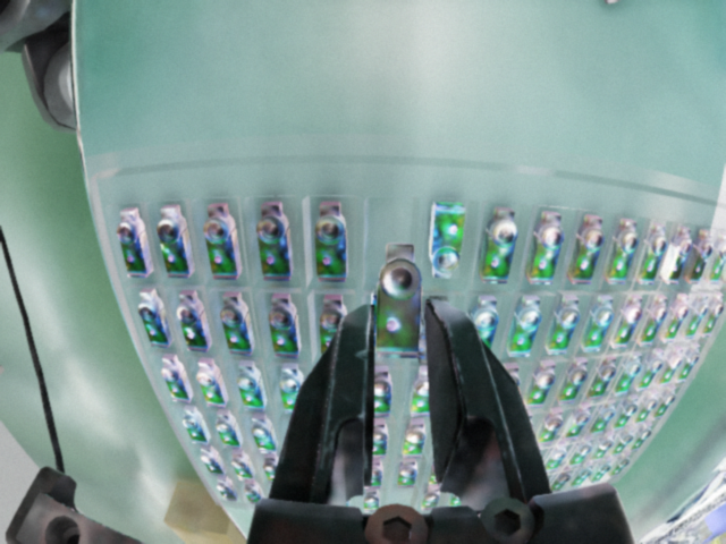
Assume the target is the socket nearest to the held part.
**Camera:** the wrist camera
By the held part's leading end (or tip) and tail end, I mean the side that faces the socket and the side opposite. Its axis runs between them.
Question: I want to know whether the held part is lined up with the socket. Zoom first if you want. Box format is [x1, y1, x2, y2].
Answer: [290, 140, 550, 400]
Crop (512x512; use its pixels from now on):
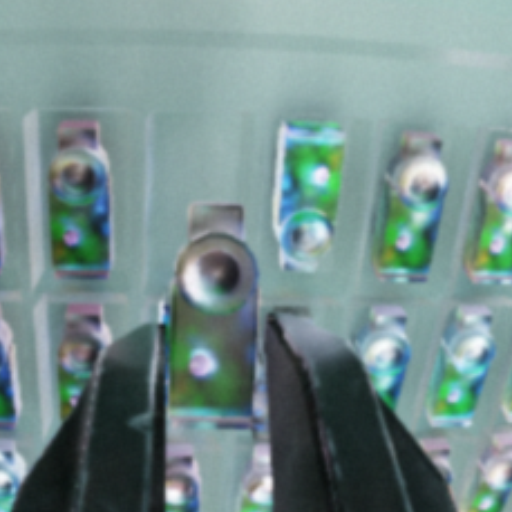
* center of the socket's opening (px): (196, 208)
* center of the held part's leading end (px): (212, 309)
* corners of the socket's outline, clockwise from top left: (145, 110), (256, 113), (240, 296), (141, 295)
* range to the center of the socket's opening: 14.4 cm
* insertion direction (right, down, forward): [0.00, -0.45, 0.89]
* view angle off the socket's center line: 23.3°
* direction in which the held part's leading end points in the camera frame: [0.04, -0.11, 0.99]
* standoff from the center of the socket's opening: 39.9 mm
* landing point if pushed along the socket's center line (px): (195, 208)
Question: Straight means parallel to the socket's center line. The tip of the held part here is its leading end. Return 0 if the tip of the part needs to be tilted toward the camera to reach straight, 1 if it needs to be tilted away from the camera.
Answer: 0
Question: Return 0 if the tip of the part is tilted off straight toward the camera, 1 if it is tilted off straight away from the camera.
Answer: 1
